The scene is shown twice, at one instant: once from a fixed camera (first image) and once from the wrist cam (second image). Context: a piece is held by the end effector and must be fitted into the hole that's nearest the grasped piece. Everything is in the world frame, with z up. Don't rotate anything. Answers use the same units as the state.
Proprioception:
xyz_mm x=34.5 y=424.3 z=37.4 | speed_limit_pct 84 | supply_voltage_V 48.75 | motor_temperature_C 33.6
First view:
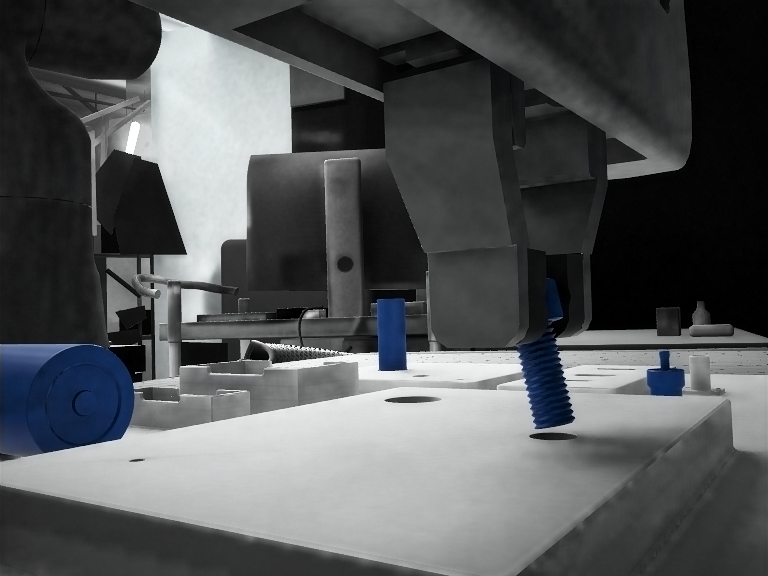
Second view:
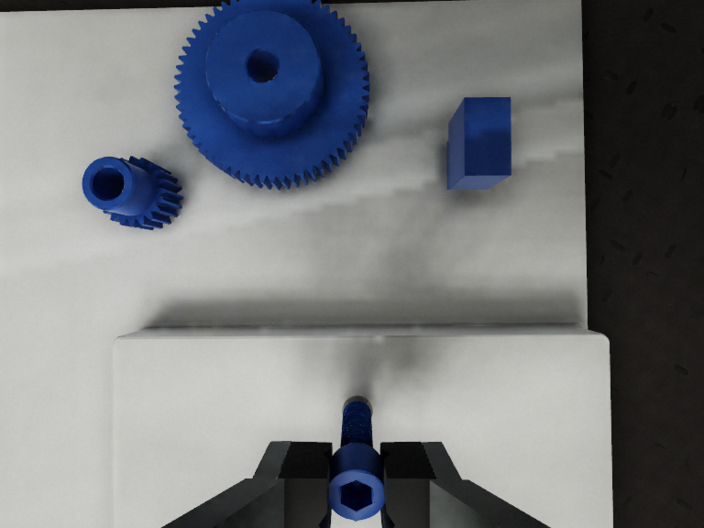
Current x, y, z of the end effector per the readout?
x=34.5 y=424.3 z=37.4
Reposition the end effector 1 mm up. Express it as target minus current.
x=0.0 y=0.0 z=1.0
